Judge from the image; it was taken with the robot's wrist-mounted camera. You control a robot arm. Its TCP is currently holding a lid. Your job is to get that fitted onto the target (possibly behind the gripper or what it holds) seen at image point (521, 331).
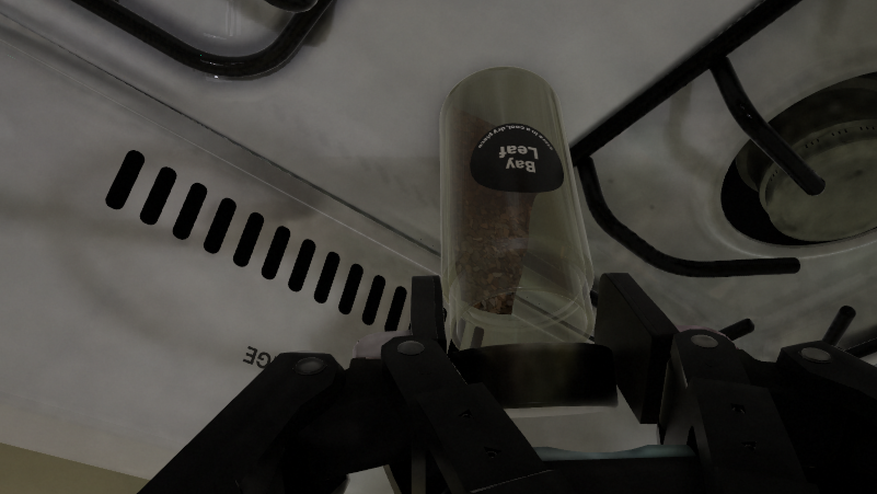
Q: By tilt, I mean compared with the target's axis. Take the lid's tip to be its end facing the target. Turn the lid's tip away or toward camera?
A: away
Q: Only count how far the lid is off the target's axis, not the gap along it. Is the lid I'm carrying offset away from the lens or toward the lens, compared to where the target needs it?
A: It's offset toward the lens.
